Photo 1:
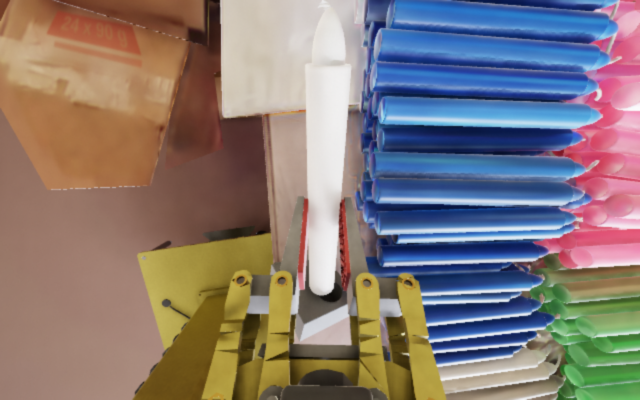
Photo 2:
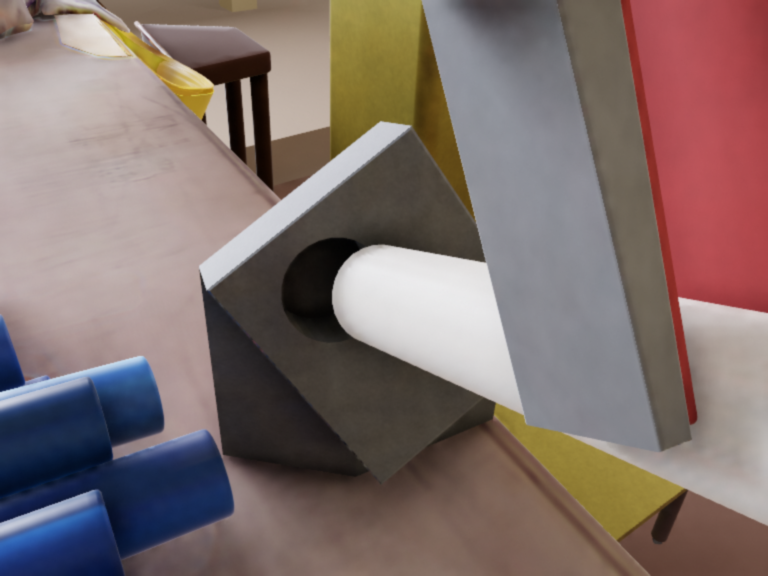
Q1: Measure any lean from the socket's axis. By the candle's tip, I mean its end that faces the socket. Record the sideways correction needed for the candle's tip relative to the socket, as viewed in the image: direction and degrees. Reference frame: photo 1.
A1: Left, 9°
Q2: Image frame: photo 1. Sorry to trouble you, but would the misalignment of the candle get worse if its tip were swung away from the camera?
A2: Yes
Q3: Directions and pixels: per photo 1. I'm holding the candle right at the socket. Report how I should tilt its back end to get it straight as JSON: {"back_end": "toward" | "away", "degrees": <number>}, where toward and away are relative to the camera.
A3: {"back_end": "away", "degrees": 8}
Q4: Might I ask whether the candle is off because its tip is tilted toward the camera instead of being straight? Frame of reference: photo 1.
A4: No
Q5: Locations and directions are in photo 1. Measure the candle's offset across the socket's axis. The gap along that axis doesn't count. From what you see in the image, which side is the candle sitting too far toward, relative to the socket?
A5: The left
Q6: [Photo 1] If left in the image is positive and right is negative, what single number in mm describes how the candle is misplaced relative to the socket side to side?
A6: +8.2 mm
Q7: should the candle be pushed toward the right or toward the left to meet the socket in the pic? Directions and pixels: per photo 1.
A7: toward the right
